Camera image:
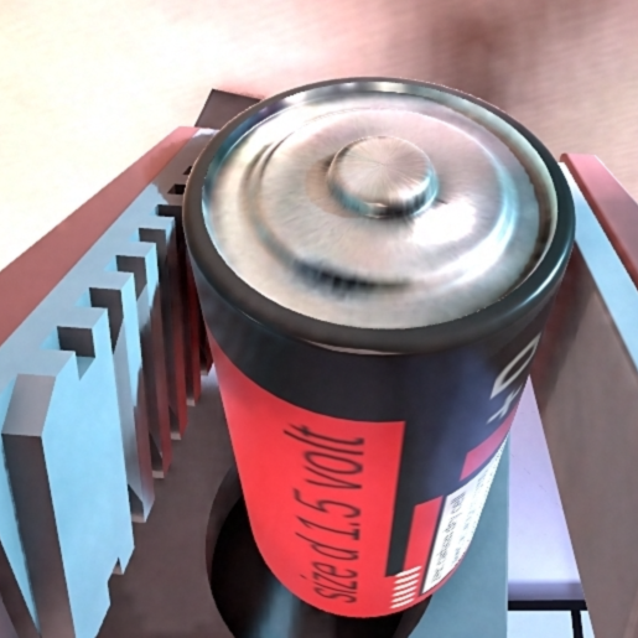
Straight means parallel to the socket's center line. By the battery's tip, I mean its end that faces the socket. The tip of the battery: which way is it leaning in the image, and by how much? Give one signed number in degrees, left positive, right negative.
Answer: -6.8°

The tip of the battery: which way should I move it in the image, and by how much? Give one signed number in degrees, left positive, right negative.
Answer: 6.8°

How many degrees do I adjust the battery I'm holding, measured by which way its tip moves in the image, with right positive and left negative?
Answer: -6.8°

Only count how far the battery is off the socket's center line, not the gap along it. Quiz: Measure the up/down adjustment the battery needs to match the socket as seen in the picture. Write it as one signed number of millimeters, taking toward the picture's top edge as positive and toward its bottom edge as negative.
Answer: -4.9 mm

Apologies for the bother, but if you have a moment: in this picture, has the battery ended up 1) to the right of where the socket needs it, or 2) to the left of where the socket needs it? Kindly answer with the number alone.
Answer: 1

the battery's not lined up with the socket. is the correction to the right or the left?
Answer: to the left

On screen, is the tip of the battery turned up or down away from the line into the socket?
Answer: down

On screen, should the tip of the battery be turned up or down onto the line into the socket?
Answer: up

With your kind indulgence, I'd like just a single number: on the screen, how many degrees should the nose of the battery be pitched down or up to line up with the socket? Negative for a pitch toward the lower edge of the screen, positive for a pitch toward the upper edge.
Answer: +7.7°
